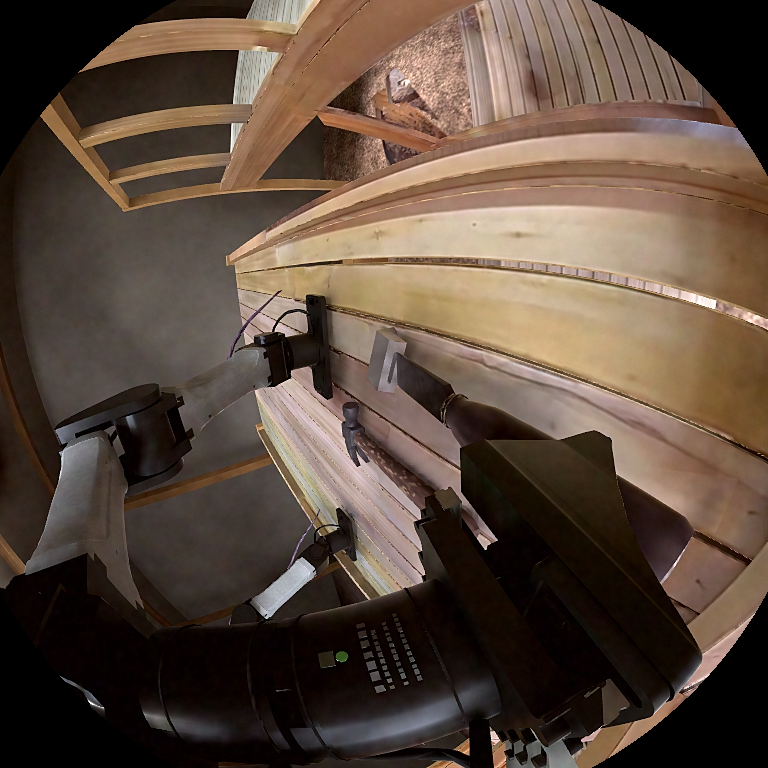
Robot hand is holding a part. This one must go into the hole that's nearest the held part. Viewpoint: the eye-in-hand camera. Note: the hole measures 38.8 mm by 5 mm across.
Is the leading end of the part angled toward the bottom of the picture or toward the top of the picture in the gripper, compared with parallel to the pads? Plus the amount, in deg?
down, 1°
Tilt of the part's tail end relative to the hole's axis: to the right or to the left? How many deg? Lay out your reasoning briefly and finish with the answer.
Leading end at (397, 368)
50 mm back along its center line: (416, 382)
If it were straight, that would be at (414, 386)
The difference has a component of 1.7 px to the right
At about 0.98 px/mm, that's 1.7 / 0.98 = 1.7 mm
Its tail end leans asin(1.7 / 50) = 2° that way, so its leading end points to the left
So: right, 2°
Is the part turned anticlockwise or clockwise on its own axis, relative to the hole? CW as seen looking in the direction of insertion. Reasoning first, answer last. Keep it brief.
Across its leading end, its midline runs from (396, 352) to (397, 384)
Matched to the hole, that would run from (400, 352) to (393, 384)
So it's rolled about 15° anticlockwise
So: anticlockwise
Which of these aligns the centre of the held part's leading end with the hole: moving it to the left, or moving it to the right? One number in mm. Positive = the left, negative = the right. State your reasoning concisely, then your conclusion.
Leading end at (397, 368), hole at (392, 368)
Gap along the axis ≈ 15.8 mm
Pushed straight in, it lands at (392, 363)
Its miss has a component of 0.0 px to the right
Scale that way ≈ 0.84 px/mm
Offset = 0.0 / 0.84 = 0.0 mm
So: 0.0
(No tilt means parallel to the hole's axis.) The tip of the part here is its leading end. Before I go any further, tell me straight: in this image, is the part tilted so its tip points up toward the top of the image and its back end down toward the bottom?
No
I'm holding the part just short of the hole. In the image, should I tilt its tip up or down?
Up
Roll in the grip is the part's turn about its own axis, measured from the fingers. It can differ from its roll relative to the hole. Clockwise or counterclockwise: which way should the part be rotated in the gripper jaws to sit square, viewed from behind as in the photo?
Counterclockwise
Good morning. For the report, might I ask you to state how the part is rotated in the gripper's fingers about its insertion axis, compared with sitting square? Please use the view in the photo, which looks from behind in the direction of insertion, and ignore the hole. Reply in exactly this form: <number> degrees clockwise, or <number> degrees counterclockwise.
7 degrees clockwise
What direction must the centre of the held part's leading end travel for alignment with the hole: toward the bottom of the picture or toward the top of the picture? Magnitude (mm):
down, 5.2 mm
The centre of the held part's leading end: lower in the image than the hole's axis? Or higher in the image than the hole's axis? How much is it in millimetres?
higher, 5.2 mm
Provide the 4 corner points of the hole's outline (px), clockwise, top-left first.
(394, 351), (398, 352), (390, 383), (386, 383)
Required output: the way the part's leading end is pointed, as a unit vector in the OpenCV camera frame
[-0.33, -0.31, 0.89]
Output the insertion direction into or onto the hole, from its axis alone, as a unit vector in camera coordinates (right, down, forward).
[-0.30, -0.38, 0.87]
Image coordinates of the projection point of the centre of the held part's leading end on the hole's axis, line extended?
(397, 373)
